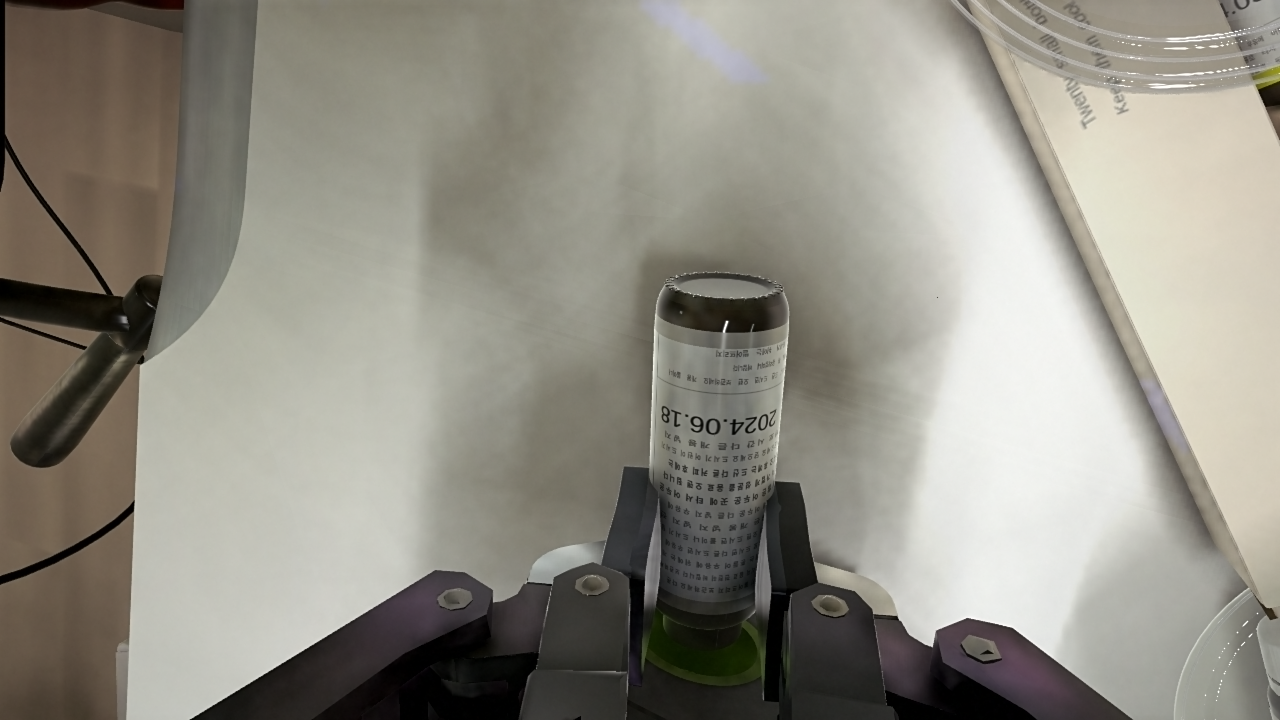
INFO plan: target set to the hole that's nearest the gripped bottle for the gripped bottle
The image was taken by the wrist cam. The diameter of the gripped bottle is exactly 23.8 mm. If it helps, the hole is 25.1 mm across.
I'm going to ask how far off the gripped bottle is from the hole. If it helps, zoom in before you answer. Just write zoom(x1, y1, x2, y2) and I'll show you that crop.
zoom(400, 170, 950, 720)
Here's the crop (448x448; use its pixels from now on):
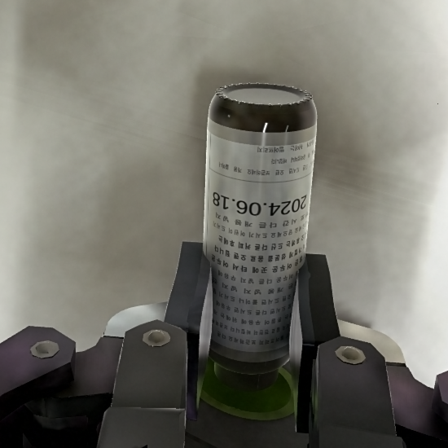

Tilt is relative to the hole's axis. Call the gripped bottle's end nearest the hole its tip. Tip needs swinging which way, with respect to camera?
Toward the camera.

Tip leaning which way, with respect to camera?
Away from the camera.

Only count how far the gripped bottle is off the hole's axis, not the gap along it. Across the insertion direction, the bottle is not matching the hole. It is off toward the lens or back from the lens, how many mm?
Toward the lens, 2 mm.

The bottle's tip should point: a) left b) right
a

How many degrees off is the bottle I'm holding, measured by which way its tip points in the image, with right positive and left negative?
9°

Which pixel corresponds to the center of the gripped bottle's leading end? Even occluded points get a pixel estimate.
x=246, y=370

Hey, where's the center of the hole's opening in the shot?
x=242, y=380

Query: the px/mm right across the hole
4.0

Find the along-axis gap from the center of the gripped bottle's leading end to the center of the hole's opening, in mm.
4

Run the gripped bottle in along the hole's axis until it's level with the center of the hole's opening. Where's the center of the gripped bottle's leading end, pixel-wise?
x=242, y=384

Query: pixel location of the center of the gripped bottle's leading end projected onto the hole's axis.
x=246, y=367
